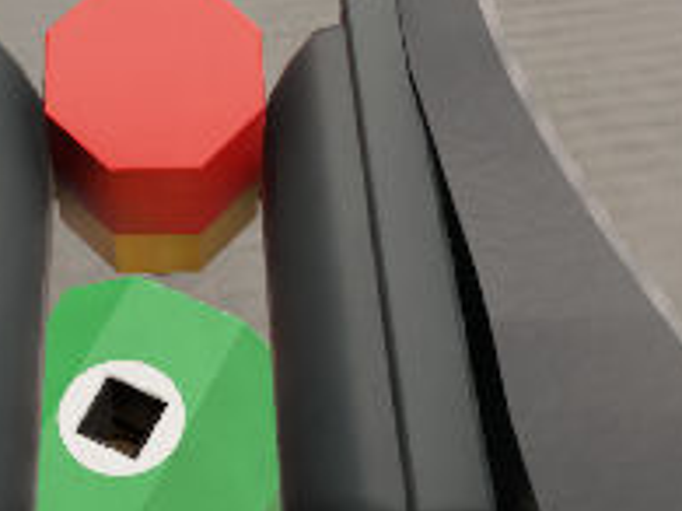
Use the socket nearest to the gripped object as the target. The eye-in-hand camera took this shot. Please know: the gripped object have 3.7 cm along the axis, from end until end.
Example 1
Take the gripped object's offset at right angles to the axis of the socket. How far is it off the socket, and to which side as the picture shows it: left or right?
5.0 mm to the right
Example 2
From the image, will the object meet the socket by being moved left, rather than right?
Yes
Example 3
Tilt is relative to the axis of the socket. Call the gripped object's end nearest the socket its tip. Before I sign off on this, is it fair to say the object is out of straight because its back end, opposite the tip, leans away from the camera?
No
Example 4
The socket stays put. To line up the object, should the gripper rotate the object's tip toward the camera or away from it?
Rotate the tip 11.8° toward the camera.
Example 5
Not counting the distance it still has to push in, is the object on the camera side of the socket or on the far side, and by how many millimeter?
On the camera side, 0.8 mm.
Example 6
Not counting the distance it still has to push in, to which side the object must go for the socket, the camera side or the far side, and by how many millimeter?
To the far side, 0.8 mm.
